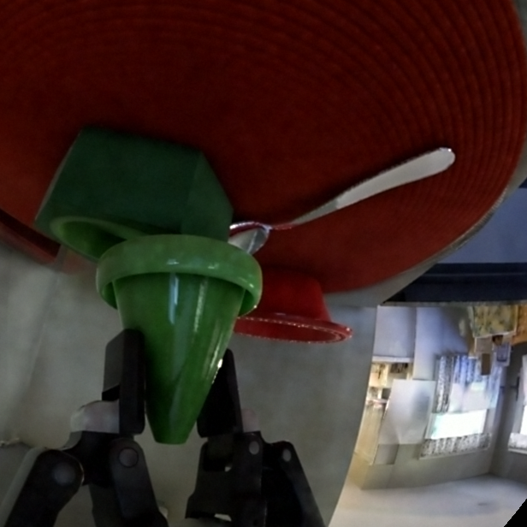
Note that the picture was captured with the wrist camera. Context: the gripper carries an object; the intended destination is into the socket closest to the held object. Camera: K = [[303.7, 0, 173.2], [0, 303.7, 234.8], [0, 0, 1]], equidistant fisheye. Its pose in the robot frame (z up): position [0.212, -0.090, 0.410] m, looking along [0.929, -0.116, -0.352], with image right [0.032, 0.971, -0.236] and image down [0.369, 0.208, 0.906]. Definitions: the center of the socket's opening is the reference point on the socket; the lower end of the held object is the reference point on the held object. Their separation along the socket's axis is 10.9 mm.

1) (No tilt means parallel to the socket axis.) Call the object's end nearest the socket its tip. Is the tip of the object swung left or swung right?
It's swung left.
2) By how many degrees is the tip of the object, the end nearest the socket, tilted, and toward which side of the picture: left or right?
9° to the left
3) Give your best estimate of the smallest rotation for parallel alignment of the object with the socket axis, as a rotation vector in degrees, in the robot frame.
[11, 10, 0]
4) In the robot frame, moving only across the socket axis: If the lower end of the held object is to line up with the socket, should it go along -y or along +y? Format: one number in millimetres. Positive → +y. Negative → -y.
-34.8
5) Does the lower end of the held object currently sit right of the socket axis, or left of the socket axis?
Right
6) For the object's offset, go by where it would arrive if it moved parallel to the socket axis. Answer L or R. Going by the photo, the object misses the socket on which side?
R
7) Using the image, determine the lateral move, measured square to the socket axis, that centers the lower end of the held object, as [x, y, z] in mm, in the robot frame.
[23.4, -34.8, 0.0]
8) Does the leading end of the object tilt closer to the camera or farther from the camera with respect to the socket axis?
Farther
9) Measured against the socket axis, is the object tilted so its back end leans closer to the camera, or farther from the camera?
Closer
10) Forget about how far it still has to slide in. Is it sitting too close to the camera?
Yes
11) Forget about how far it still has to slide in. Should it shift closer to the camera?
No
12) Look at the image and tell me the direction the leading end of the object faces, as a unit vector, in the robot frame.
[0.17, -0.19, -0.97]
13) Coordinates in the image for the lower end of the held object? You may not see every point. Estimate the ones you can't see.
(179, 275)
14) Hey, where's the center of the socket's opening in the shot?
(121, 251)
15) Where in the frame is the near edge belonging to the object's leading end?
(198, 233)
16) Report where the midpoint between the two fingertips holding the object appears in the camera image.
(172, 342)
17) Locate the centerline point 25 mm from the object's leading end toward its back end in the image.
(176, 331)
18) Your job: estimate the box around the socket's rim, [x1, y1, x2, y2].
[58, 221, 186, 274]
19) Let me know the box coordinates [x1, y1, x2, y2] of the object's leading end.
[99, 232, 260, 301]
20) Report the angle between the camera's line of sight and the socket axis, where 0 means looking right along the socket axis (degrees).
75
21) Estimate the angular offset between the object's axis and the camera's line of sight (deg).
66
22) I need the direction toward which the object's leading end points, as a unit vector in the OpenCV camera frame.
[0.05, -0.85, 0.52]
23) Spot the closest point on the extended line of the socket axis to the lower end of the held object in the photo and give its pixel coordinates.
(115, 270)
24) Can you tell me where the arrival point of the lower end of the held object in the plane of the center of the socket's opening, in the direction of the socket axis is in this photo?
(185, 251)
